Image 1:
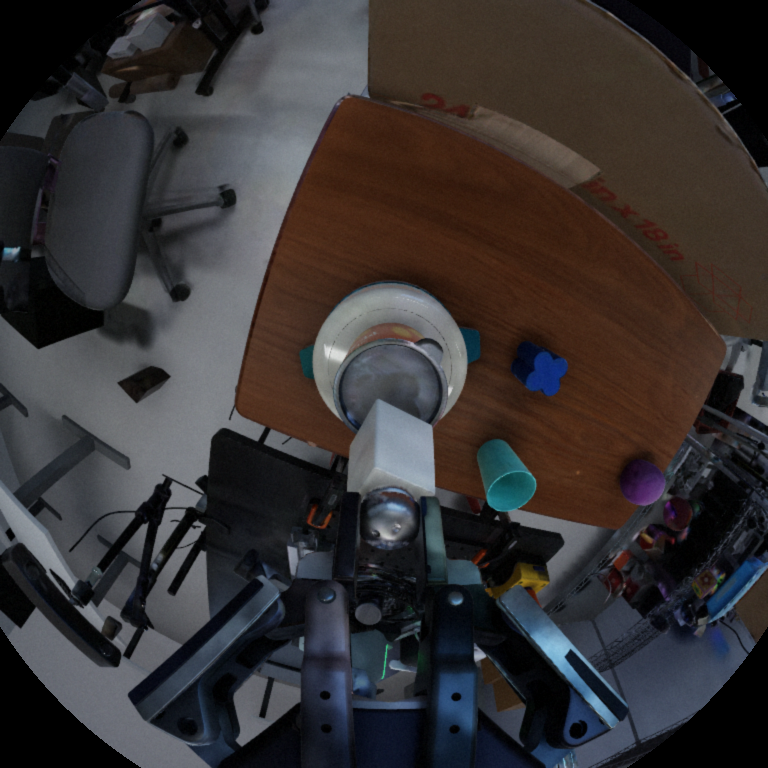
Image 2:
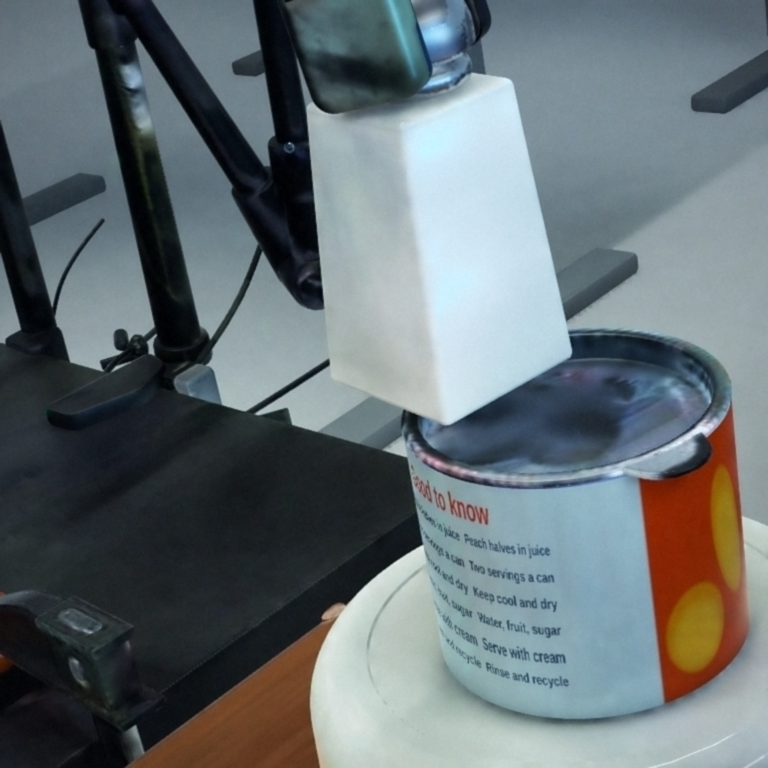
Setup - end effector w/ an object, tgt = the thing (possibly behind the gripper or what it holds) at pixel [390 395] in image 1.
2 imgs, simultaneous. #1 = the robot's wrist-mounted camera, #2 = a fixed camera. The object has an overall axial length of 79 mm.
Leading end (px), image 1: (390, 436)
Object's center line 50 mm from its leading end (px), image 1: (390, 491)
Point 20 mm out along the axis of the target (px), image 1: (390, 411)
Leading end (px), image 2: (451, 369)
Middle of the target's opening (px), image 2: (563, 397)
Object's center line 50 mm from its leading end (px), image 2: (418, 130)
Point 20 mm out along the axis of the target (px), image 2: (551, 304)
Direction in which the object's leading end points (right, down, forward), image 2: [0.14, 0.88, 0.44]
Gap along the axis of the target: 6 mm
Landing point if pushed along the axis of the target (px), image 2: (455, 396)
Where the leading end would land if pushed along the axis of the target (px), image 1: (390, 431)

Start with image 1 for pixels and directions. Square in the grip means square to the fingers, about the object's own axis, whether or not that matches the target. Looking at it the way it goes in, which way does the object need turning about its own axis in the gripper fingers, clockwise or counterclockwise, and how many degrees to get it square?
24° counterclockwise

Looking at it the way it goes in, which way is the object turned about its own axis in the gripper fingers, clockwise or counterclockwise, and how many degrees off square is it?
24° clockwise

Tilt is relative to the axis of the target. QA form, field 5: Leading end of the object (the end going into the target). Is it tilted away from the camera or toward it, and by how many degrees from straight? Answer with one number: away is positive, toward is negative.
2°

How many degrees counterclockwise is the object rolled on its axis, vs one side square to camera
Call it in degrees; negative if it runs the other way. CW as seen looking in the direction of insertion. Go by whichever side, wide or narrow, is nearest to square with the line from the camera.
-28

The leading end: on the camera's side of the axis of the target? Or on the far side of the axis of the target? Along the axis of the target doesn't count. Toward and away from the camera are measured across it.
Far side

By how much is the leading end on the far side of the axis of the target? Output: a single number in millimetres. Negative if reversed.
22

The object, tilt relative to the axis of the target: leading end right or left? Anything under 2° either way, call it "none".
none
